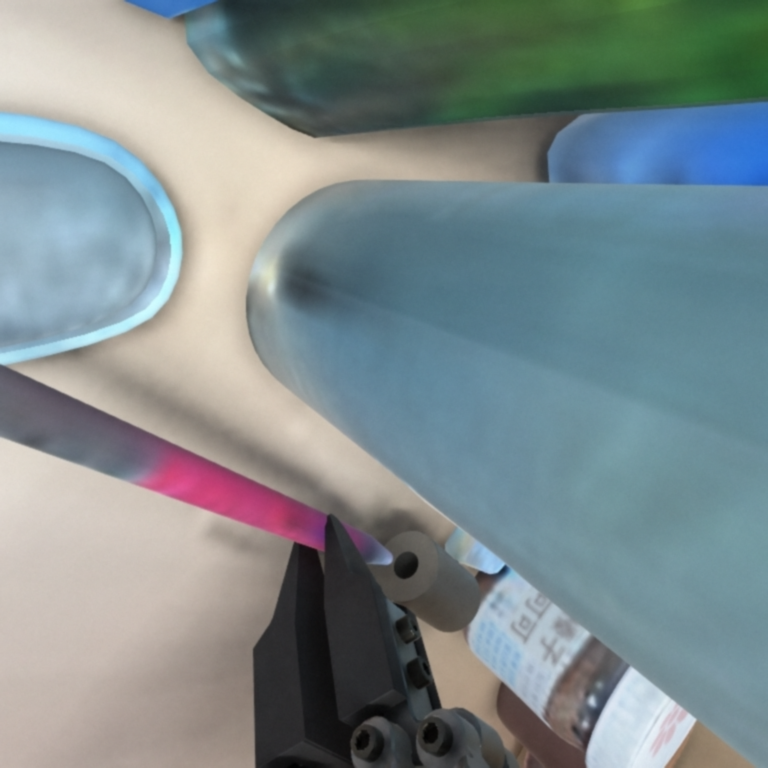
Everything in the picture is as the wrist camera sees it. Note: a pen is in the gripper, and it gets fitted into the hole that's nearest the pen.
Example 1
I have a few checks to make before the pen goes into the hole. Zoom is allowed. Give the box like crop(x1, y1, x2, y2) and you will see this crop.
crop(340, 520, 440, 620)
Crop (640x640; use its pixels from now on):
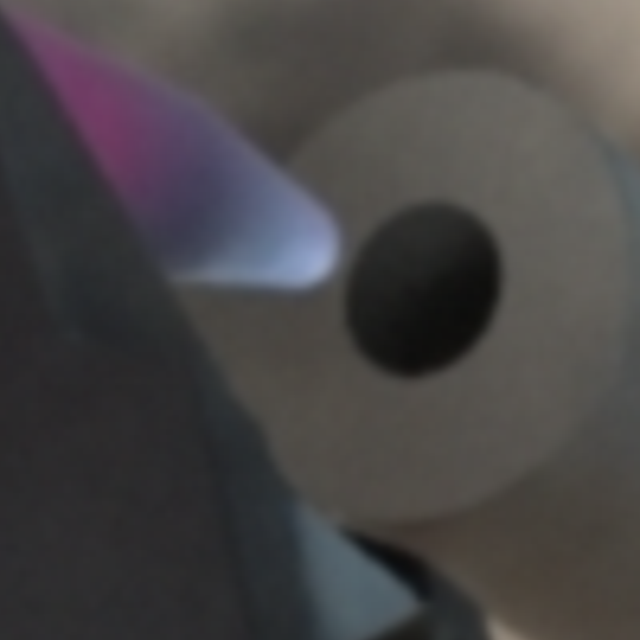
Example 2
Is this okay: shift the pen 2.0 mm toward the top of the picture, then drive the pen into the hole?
Not yet. Tilt the pen's tail end 6° toward the top of the picture and 10° away from the viewer, pivoting on its leading end. Then make that move, and push it straight in.
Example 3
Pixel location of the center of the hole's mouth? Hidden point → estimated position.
[422, 288]
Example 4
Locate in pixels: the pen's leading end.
[303, 244]
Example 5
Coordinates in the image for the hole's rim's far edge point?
[362, 244]
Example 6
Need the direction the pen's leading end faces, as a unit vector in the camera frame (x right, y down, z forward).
[0.42, 0.42, 0.80]
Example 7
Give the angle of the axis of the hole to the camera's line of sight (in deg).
34°
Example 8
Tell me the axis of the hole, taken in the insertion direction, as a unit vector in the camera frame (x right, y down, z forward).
[0.49, 0.56, 0.67]
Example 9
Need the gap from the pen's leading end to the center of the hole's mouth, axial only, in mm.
11.7 mm
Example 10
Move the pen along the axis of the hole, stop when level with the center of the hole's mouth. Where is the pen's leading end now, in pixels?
[402, 317]
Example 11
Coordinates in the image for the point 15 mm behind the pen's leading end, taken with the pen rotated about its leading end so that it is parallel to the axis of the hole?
[163, 142]
